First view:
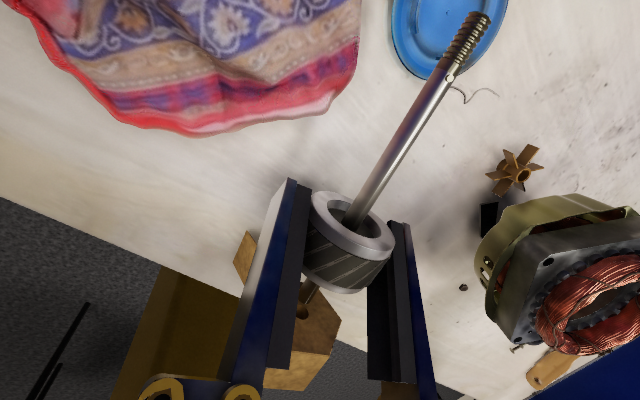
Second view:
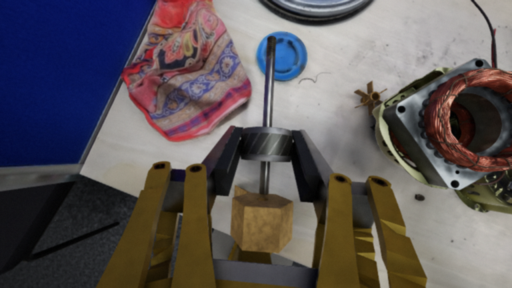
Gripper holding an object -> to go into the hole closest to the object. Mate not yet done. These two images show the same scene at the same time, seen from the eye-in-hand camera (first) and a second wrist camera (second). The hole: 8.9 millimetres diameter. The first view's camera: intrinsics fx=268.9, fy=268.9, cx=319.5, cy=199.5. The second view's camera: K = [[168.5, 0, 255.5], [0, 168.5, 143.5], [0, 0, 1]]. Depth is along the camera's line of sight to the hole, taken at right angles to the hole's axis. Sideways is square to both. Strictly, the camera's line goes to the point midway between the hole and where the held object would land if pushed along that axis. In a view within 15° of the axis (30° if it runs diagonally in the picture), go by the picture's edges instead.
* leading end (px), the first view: (303, 298)
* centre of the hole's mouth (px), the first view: (300, 311)
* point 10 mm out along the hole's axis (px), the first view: (309, 298)
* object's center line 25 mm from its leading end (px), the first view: (324, 264)
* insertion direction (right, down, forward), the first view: [-0.44, 0.81, 0.38]
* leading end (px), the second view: (263, 193)
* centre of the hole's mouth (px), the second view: (262, 199)
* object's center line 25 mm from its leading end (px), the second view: (265, 164)
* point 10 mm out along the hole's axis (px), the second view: (263, 186)
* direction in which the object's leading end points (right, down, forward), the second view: [-0.05, 1.00, -0.06]
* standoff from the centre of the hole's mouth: 2.9 mm
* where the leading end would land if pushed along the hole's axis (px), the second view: (263, 197)
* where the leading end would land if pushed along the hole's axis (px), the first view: (301, 301)

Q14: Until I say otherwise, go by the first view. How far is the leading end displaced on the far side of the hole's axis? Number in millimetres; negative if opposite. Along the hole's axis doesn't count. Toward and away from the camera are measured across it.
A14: +5.9
